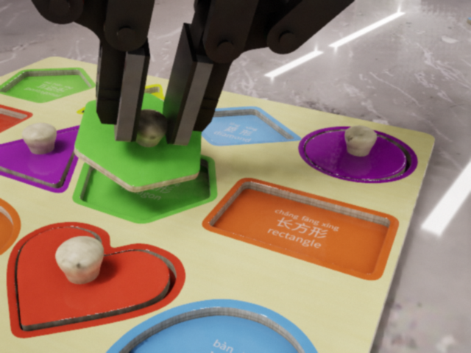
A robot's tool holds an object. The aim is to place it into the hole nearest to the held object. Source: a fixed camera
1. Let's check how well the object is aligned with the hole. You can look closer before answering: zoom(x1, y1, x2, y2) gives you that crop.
zoom(0, 50, 250, 300)
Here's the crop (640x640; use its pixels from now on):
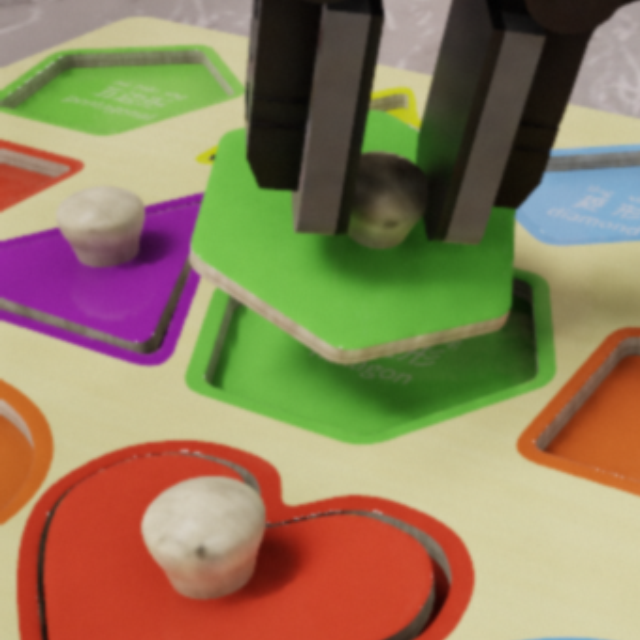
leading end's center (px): [360, 236]
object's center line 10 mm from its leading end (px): [371, 187]
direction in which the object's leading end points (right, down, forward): [-0.28, 0.65, 0.71]
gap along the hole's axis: 13.8 mm
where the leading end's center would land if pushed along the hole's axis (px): [366, 317]
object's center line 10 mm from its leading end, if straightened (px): [356, 174]
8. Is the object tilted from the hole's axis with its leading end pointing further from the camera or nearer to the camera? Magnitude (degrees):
further, 18.1°
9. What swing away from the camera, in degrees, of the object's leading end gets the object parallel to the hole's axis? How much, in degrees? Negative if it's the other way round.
-18.1
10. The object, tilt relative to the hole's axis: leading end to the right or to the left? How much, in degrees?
left, 11.7°
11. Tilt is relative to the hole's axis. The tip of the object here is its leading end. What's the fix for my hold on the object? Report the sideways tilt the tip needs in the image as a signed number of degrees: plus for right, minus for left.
11.7°
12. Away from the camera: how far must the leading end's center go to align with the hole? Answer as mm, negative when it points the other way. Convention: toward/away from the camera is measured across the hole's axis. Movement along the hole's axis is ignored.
-3.3
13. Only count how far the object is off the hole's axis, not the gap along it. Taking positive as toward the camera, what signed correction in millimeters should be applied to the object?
+3.3 mm
